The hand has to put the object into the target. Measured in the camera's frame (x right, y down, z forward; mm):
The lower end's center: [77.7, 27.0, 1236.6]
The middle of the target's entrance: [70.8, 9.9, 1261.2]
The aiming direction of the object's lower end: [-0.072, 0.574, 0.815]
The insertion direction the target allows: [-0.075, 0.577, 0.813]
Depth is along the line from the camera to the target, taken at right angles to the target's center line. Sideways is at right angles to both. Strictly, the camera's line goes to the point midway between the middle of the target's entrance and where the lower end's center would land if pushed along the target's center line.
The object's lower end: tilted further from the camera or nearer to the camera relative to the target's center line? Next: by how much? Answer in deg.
0 degrees

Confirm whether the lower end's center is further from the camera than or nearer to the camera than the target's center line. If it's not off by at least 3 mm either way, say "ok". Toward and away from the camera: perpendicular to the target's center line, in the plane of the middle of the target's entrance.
Nearer

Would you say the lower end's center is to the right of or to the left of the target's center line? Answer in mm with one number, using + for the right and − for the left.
11.9
